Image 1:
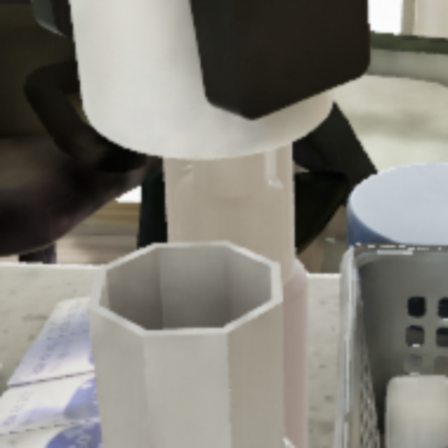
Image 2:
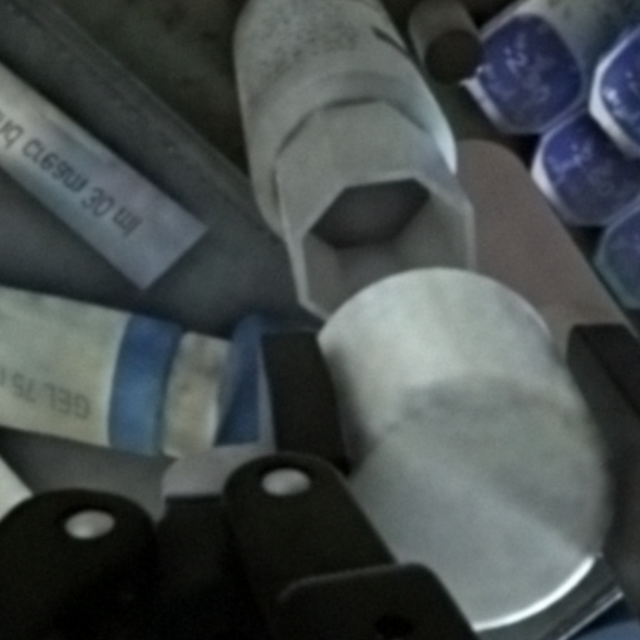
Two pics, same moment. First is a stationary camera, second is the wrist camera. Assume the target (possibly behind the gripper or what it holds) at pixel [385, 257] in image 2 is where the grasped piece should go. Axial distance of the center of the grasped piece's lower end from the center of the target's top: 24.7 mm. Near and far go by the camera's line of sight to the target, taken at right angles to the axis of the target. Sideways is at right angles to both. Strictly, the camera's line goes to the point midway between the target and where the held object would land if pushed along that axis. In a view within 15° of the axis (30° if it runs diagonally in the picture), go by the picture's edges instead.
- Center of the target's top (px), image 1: (187, 284)
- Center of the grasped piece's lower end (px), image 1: (212, 109)
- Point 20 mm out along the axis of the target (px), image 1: (180, 158)
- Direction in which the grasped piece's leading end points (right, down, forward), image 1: [-0.04, 0.84, 0.53]
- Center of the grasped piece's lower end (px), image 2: (428, 382)
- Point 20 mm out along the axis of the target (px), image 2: (407, 318)
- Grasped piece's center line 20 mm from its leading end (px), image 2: (453, 453)
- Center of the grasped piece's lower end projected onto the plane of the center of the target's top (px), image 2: (399, 302)
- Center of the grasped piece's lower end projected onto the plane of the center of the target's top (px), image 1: (219, 262)

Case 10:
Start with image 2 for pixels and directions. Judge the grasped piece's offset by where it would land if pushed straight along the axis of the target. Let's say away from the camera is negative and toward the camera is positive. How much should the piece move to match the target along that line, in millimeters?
+8 mm

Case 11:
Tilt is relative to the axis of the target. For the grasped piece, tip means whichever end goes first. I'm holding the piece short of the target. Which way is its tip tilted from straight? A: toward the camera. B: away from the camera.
B

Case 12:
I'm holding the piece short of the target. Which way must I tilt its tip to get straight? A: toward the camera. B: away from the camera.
A
